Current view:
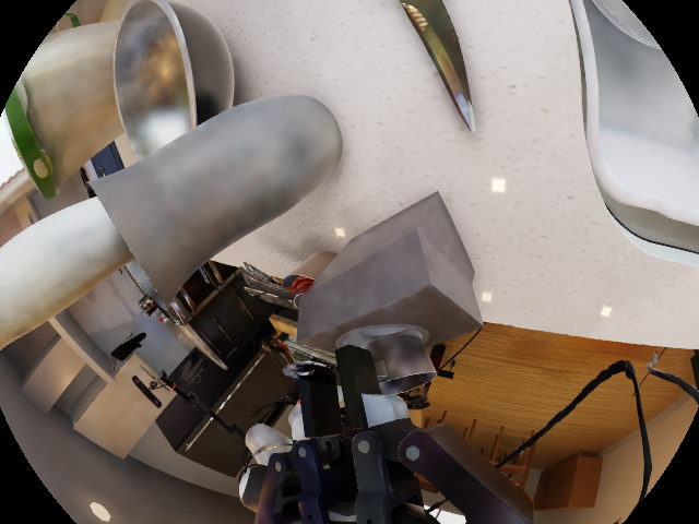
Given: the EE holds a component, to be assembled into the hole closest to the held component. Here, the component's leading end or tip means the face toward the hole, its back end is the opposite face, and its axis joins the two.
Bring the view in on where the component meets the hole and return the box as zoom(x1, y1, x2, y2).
zoom(290, 270, 460, 440)
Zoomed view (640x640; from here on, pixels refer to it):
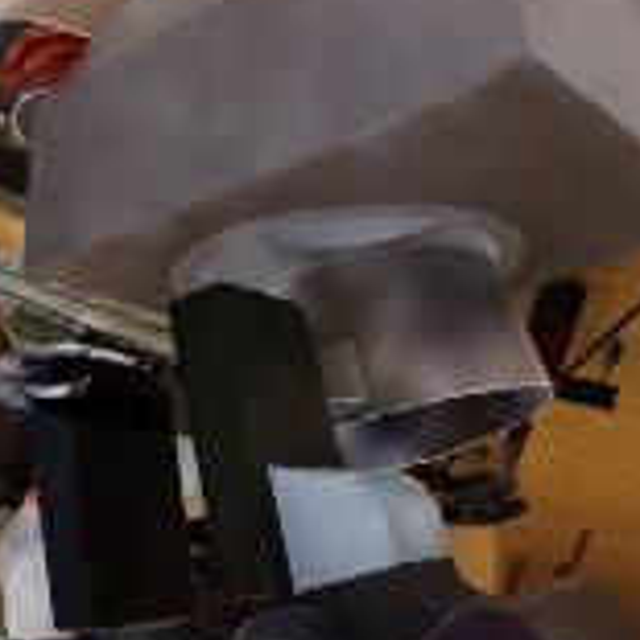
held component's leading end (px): (363, 303)
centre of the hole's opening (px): (347, 275)
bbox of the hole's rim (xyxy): [197, 216, 498, 320]
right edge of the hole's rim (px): (497, 258)
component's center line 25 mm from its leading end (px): (395, 430)
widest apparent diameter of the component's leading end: 278 px
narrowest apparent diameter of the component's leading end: 89 px
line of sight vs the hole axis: 71°
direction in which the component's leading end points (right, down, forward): [-0.17, -0.75, 0.64]
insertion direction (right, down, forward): [-0.02, -0.79, 0.61]
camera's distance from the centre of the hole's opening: 18.4 cm
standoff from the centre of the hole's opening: 5.0 mm
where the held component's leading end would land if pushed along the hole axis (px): (360, 278)
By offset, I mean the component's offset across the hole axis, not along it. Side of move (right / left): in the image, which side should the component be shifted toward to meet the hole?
Left
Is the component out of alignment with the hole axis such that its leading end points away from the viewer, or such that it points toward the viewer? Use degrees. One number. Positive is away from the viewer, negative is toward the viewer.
1
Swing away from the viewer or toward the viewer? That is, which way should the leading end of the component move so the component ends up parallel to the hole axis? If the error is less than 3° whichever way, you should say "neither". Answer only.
neither
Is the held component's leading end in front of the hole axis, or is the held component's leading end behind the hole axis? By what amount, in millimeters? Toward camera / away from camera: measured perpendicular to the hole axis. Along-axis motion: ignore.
Can't tell exactly from this view: probably between 1.0 mm in front and 10.0 mm behind. I'd look again from closer, or from another side.
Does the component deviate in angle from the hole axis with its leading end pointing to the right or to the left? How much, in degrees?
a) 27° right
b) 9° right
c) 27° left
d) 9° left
d
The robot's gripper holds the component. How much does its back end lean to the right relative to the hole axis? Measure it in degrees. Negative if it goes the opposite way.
9
